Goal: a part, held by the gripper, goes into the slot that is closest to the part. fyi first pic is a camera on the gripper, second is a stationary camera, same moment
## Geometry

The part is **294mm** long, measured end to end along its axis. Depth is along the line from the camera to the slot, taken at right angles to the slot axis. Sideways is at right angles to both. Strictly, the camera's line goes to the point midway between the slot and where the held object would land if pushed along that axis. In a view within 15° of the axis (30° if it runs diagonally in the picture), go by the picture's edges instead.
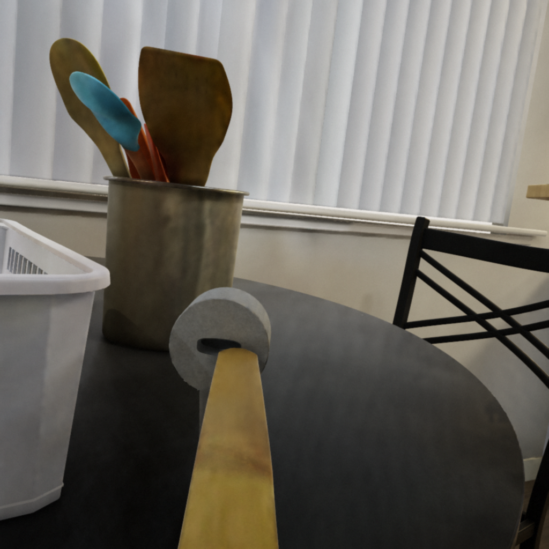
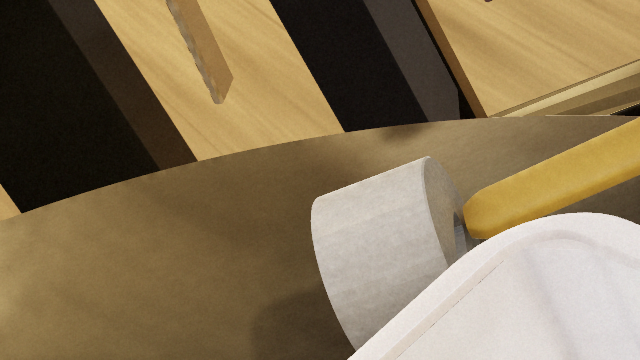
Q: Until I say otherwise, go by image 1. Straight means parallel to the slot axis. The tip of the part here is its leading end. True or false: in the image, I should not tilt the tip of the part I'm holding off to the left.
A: True
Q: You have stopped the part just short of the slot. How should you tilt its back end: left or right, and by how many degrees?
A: Left, 4°
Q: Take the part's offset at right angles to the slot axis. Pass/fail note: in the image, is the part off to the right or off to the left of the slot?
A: Off to the right
